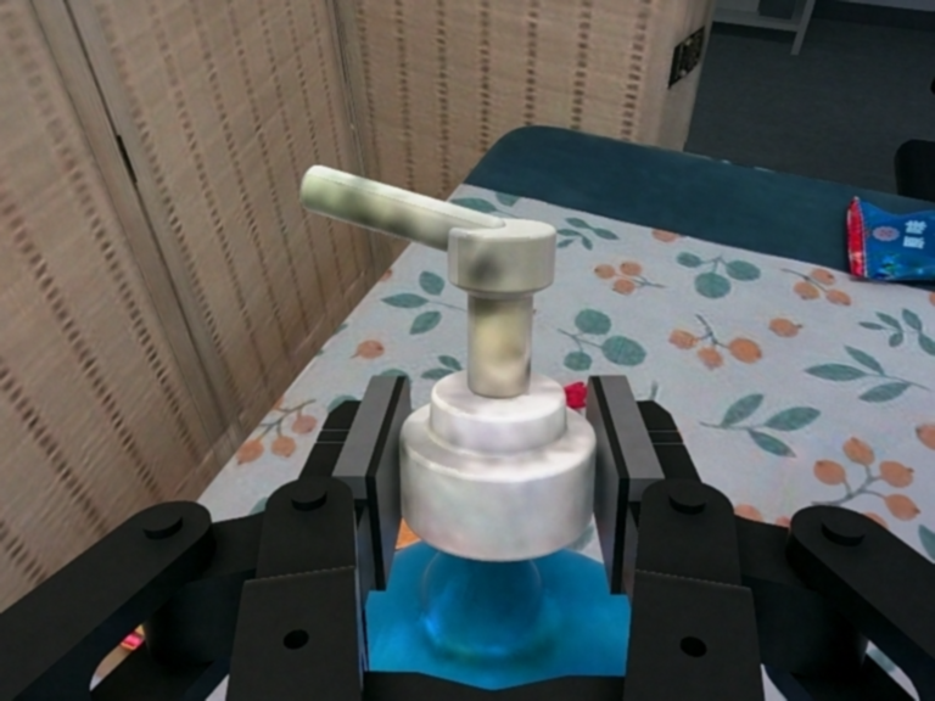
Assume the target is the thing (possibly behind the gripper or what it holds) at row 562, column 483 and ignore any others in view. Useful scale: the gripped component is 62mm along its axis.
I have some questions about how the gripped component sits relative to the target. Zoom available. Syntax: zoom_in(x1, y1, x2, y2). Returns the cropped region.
zoom_in(170, 171, 700, 701)
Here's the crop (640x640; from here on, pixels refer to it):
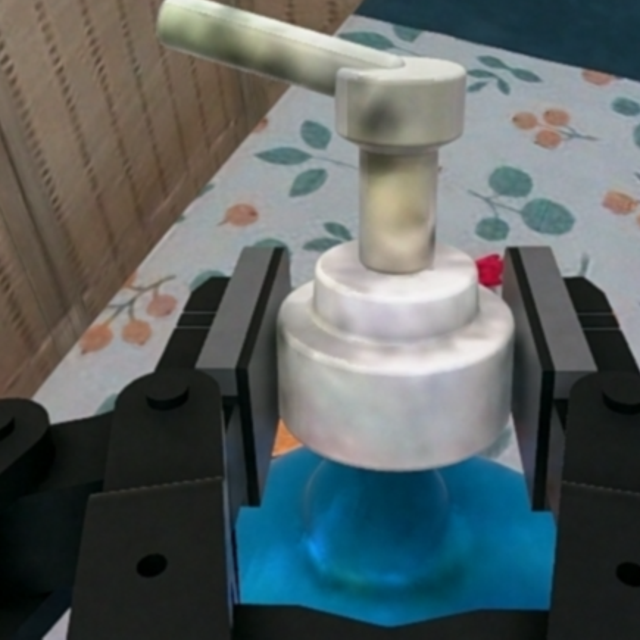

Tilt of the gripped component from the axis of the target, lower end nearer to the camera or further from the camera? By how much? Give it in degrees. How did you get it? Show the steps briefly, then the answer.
If it were straight, the gripped component would be seen about 34° from end-on
It's seen about 59° from end-on
Its top leans 59 - 34 = 25° further from the camera, so its lower end points nearer to the camera
Answer: 25 degrees nearer

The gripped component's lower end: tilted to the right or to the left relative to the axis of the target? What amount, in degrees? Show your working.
Lower end at (393, 404)
50 mm back along its center line: (400, 88)
If it were straight, that would be at (406, 160)
The difference has a component of 7.9 px to the left
At about 7.85 px/mm, that's 7.9 / 7.85 = 1.0 mm
Its top leans asin(1.0 / 50) = 1° that way, so its lower end points to the right
Answer: 1 degree right

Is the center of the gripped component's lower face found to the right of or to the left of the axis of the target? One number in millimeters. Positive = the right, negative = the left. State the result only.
2.2

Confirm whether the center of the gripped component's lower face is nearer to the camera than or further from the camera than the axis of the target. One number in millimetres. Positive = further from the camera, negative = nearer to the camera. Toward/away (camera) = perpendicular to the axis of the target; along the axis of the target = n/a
-11.2
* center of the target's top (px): (378, 472)
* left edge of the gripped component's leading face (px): (278, 400)
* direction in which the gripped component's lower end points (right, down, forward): [-0.01, 0.94, 0.33]
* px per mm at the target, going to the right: 5.0
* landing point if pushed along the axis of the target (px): (386, 526)
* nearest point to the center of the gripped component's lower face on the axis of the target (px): (382, 346)
